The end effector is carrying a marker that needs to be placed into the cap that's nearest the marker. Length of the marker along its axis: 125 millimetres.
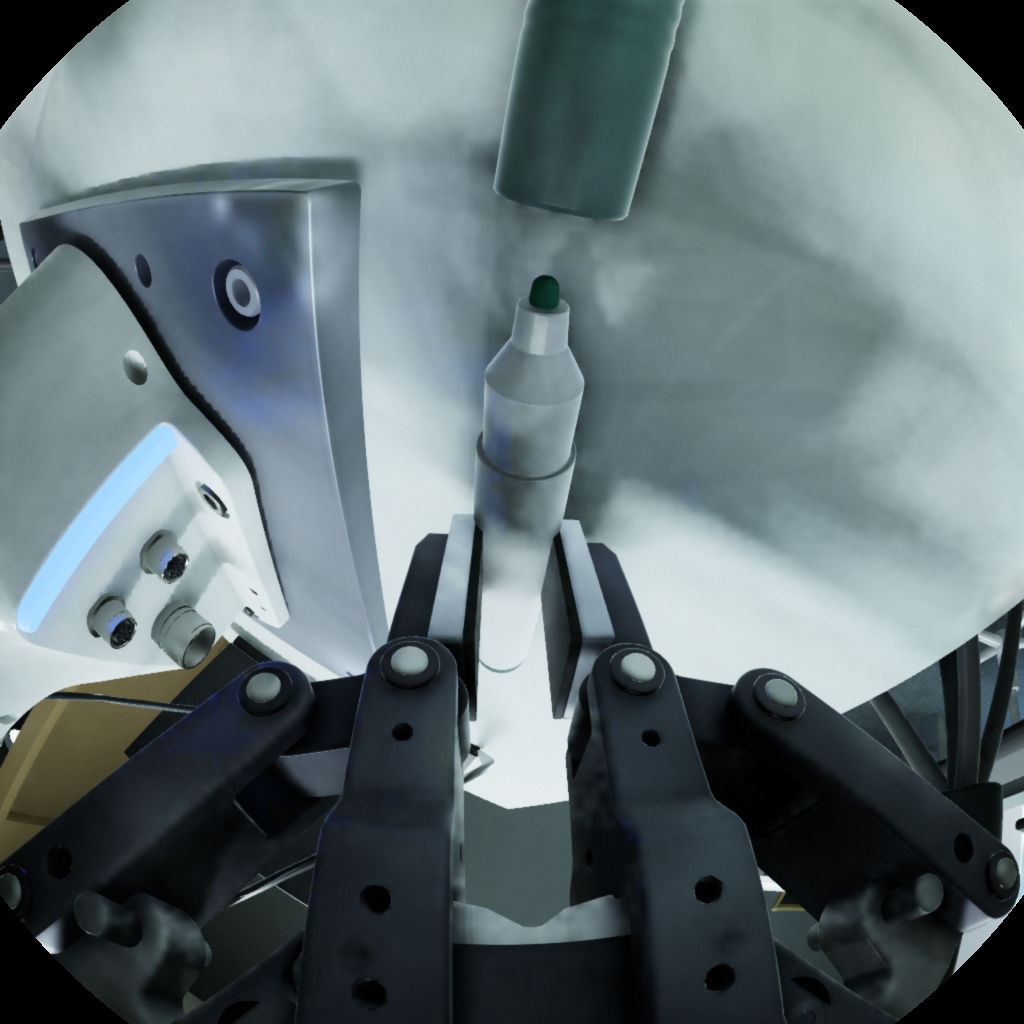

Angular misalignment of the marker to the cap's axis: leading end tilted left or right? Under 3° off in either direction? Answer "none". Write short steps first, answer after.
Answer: Leading end at (546, 276)
50 mm back along its center line: (517, 518)
If it were straight, that would be at (496, 515)
The difference has a component of 20.8 px right
At about 4.91 px/mm, that's 20.8 / 4.91 = 4.2 mm
Its rear end leans asin(4.2 / 50) = 5° that way, so its leading end points left
Answer: Left

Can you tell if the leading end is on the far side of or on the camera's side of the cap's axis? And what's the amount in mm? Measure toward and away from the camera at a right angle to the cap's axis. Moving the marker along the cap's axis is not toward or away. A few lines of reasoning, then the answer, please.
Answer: Leading end at (546, 276), cap at (560, 201)
Gap along the axis ≈ 10.0 mm
Pushed straight in, it lands at (562, 205)
Its miss has a component of 3.4 px towards the camera
Scale that way ≈ 1.23 px/mm
Offset = 3.4 / 1.23 = 2.8 mm
Answer: 2.8 mm to the camera's side

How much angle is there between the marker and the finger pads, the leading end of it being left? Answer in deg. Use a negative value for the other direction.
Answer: -1
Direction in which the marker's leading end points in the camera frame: [0.07, -0.63, -0.77]
